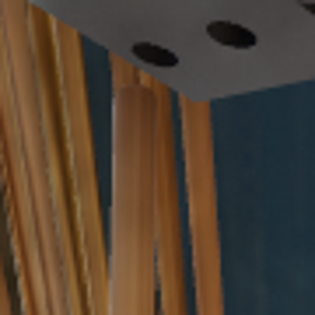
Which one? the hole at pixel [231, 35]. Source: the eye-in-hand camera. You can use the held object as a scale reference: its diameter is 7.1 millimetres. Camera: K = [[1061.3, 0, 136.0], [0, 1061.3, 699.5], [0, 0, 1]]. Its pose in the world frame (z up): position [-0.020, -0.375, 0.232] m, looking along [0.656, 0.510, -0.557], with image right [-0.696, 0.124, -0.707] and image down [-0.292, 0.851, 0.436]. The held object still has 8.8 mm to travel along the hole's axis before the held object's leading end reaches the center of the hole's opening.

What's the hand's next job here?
Swing the held object's back end 11.3° left and 19.2° farther from the camera, pivoting on its leading end. Shift the held object 12.3 mm right and 10.2 mm closer to the camera. Then guide it straight in.
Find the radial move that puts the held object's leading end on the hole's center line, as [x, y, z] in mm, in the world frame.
[-15.9, 1.0, -1.8]
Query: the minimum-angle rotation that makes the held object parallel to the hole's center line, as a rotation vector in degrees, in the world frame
[-4, 11, -19]
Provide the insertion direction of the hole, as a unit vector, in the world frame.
[0.00, -0.87, -0.49]
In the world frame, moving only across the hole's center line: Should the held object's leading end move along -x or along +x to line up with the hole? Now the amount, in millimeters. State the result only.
15.9 mm -x
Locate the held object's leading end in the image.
x=135, y=97
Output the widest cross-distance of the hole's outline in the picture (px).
53
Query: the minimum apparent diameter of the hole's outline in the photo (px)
23
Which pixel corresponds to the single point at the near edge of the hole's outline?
x=235, y=23
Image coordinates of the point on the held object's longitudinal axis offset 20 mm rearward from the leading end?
x=133, y=212
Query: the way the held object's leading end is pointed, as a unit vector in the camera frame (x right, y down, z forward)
[0.02, -0.99, 0.14]
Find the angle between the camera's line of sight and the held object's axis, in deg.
52.4
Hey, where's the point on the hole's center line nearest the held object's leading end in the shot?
x=216, y=95
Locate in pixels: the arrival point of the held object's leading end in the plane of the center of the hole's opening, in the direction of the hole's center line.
x=148, y=40
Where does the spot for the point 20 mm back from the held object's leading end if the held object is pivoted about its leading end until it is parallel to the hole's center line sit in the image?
x=106, y=225
